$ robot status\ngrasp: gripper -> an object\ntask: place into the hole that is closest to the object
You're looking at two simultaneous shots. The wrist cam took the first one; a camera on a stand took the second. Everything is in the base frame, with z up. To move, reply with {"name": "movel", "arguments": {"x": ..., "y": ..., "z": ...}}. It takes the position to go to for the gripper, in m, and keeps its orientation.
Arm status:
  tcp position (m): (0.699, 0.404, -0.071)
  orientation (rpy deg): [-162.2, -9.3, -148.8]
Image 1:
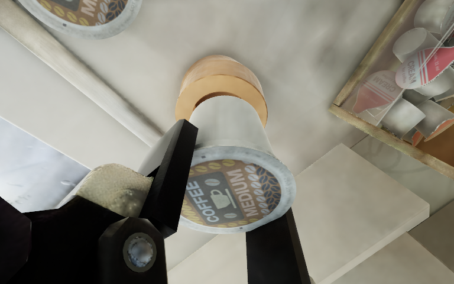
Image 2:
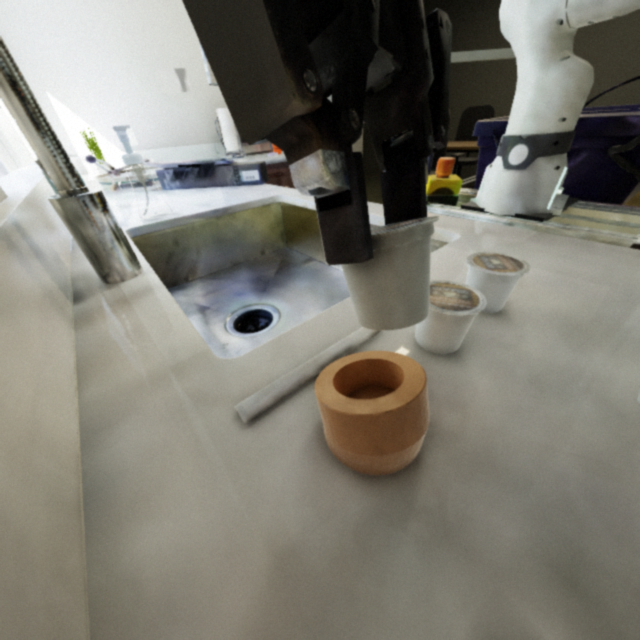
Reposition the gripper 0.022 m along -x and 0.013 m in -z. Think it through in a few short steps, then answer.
Now at (0.699, 0.404, -0.071)
Move by (-0.022, 0.000, -0.013)
x: 0.699 - 0.022 = 0.677
y: 0.404 + 0.000 = 0.404
z: -0.071 - 0.013 = -0.084
So: {"name": "movel", "arguments": {"x": 0.677, "y": 0.404, "z": -0.084}}
